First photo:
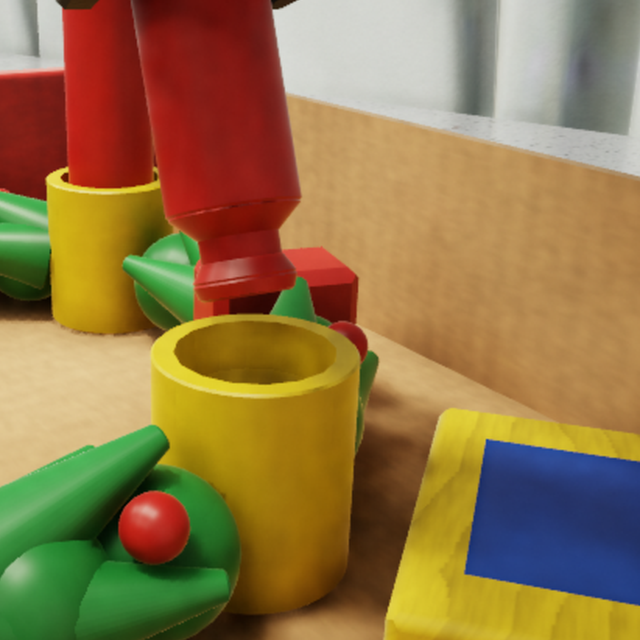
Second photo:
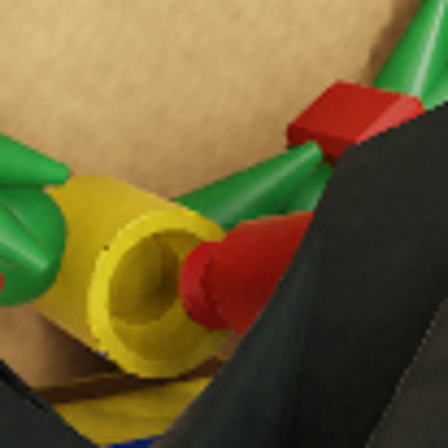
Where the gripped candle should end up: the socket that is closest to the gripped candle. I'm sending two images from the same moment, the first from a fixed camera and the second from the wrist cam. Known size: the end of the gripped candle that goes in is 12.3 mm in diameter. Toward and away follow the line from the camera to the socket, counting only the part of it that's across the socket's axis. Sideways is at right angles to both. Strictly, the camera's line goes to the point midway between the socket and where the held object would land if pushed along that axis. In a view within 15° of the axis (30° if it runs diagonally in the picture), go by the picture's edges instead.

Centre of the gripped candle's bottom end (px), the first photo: (247, 295)
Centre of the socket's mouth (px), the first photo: (255, 350)
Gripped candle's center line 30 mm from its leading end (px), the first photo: (207, 39)
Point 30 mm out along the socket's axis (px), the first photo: (262, 85)
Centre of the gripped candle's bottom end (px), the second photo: (207, 286)
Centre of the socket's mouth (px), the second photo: (168, 295)
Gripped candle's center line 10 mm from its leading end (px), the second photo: (257, 280)
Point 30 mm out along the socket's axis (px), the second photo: (279, 353)
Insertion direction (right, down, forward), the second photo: [-0.54, -0.01, 0.84]
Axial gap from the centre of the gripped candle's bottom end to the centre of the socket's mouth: 5.3 mm
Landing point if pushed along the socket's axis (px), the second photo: (189, 277)
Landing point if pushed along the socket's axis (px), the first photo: (246, 337)
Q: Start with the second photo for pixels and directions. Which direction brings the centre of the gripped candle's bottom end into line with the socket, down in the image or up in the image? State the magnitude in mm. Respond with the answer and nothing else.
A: Down, 3.5 mm
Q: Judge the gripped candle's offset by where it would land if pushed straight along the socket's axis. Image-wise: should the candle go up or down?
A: Down
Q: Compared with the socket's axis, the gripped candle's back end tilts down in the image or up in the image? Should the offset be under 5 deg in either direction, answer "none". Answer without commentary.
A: Up
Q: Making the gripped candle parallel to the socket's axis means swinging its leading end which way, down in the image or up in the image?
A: Up
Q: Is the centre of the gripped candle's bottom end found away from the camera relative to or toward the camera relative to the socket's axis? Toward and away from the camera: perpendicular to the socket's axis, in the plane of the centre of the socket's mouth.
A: Away
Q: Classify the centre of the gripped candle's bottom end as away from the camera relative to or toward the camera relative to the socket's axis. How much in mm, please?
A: Away, 1.7 mm
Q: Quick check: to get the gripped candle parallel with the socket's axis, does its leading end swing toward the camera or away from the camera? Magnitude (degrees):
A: Away, 5 deg
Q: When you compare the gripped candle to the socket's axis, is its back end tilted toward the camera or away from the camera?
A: Away
